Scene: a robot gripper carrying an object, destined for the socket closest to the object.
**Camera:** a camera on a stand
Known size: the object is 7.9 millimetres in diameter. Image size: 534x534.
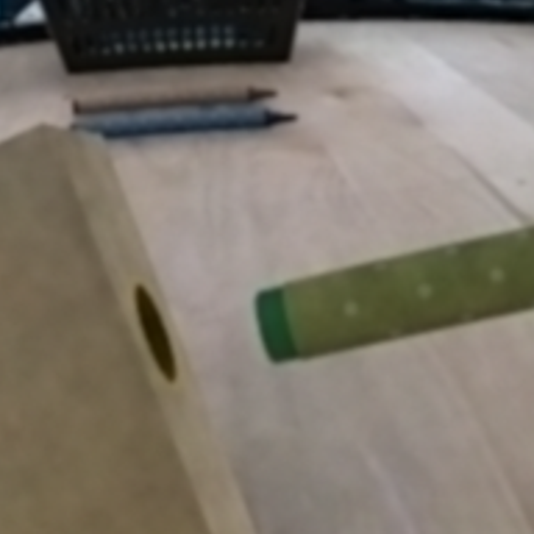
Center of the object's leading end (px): (264, 328)
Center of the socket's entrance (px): (156, 333)
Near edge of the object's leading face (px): (258, 331)
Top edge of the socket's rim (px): (138, 283)
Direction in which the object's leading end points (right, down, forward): [-0.95, 0.21, 0.24]
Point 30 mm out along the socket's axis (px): (437, 236)
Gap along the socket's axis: 10.7 mm
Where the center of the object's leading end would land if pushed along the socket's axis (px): (164, 363)
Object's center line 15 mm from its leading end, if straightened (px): (408, 280)
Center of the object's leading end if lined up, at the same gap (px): (254, 298)

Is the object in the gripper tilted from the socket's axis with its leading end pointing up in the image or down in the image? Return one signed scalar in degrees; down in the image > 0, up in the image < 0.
-5
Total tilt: 6°
